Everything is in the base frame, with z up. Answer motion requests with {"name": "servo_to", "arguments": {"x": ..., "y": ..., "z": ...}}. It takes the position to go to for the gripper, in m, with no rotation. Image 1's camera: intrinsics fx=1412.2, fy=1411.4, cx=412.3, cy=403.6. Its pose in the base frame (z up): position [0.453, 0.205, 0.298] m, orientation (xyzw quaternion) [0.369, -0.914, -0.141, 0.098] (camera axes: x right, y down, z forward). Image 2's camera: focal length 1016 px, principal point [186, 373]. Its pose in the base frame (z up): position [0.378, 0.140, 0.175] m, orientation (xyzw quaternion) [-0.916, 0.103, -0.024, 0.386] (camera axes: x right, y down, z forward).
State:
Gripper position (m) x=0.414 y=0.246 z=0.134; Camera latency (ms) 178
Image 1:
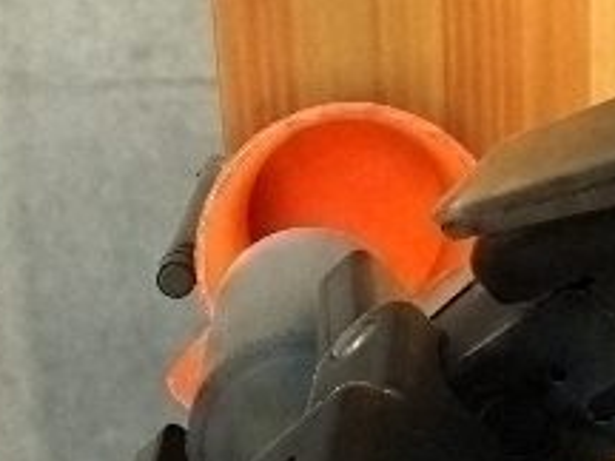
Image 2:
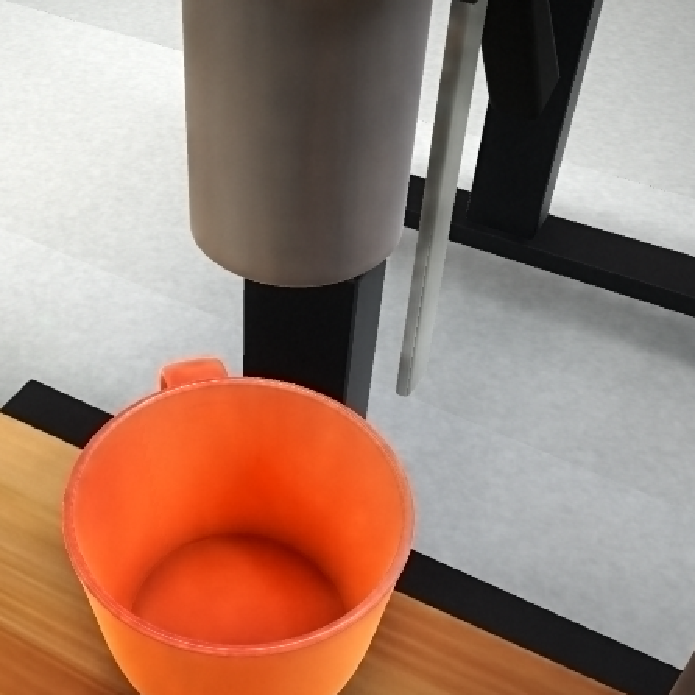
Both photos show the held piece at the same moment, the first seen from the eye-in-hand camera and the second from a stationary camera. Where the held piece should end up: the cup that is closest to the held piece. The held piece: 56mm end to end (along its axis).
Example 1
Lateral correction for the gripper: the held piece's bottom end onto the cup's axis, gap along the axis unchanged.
{"name": "servo_to", "arguments": {"x": 0.405, "y": 0.243, "z": 0.134}}
